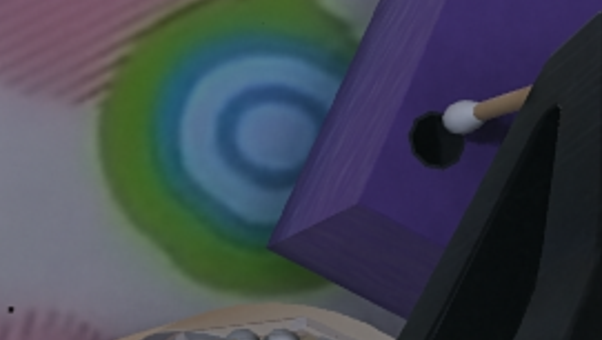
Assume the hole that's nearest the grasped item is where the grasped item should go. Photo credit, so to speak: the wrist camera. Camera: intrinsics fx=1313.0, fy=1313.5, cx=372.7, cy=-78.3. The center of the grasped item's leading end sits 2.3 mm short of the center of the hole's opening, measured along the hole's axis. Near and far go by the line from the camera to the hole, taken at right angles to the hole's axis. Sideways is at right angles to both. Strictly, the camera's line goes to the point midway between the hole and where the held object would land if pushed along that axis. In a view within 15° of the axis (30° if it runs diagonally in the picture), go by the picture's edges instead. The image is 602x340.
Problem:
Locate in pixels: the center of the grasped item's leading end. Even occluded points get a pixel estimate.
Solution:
[451, 121]
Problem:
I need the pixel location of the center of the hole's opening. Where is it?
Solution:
[436, 140]
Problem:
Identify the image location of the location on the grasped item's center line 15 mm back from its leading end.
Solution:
[499, 106]
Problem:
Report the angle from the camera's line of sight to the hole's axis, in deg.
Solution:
22
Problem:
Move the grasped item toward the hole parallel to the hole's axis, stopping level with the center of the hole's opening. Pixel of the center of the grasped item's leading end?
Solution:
[445, 124]
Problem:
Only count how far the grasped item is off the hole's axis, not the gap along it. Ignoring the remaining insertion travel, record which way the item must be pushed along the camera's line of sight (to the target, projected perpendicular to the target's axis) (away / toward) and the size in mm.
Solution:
Toward, 2.1 mm
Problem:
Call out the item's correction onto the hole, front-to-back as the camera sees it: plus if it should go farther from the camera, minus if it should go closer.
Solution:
-2.1 mm
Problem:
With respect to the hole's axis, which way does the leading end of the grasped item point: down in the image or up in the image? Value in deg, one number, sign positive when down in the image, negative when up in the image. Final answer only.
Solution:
-5
